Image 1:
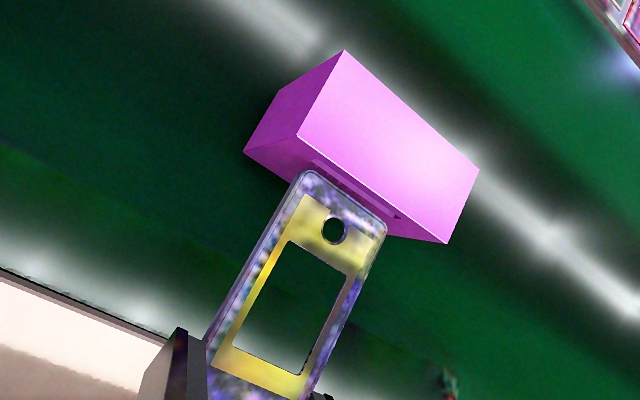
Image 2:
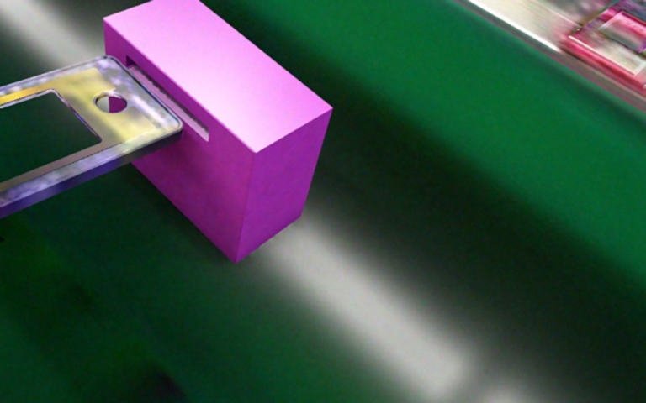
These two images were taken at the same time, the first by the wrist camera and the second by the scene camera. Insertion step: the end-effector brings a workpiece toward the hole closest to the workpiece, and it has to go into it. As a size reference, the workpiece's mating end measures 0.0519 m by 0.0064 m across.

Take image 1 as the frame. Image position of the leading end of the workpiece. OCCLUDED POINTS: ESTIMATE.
(348, 196)

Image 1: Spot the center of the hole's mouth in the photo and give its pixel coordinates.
(357, 190)

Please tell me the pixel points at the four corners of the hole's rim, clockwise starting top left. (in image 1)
(310, 160), (317, 158), (402, 219), (392, 218)

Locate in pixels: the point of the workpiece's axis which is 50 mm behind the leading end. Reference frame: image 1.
(296, 298)

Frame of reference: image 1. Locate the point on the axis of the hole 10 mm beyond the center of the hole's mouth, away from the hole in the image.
(348, 209)

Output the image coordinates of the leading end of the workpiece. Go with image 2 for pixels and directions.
(148, 93)

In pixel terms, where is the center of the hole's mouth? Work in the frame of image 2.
(166, 97)

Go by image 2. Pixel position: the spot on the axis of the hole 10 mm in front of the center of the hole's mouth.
(145, 107)

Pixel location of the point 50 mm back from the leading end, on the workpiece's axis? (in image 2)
(29, 138)

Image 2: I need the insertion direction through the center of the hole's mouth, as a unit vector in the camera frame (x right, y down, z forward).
[0.67, -0.47, 0.57]

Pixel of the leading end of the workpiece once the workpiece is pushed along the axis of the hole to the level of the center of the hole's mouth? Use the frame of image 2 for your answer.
(160, 88)

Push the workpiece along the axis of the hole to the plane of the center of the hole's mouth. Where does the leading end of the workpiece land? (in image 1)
(353, 186)

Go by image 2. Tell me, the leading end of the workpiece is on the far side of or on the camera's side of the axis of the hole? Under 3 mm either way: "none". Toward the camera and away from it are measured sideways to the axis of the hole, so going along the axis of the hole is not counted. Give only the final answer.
none

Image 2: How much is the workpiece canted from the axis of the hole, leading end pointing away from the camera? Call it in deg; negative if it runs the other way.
1.3

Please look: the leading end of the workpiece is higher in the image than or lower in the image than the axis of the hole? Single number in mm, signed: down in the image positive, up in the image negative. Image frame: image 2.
-4.2

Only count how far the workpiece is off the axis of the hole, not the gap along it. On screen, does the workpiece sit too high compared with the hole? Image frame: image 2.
Yes

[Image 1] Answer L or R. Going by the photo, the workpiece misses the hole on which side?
L

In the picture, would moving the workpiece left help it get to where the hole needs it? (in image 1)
No
